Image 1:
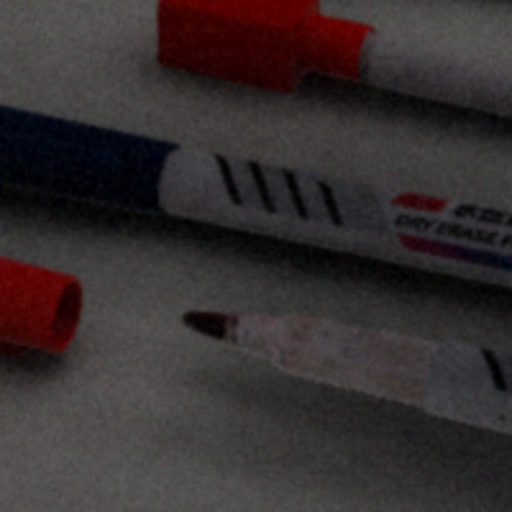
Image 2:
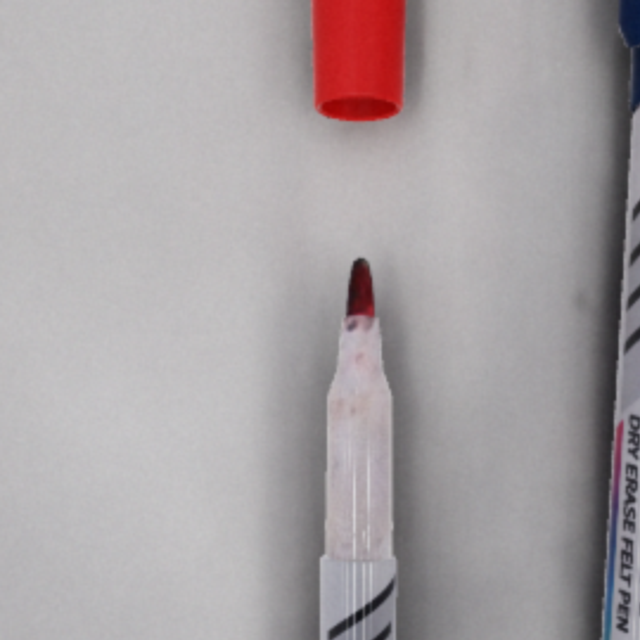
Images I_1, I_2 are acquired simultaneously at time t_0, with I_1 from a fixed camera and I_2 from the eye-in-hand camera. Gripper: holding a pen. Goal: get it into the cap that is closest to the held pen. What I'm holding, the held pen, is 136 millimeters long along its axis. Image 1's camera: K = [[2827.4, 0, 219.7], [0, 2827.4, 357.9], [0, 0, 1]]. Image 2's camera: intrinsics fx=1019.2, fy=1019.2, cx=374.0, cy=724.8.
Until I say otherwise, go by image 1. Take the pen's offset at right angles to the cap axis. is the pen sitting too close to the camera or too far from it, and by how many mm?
too close to the camera, 2.5 mm
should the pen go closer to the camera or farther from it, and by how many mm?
farther from the camera, 2.5 mm
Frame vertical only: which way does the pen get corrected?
Toward the bottom
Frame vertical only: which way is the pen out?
Toward the top
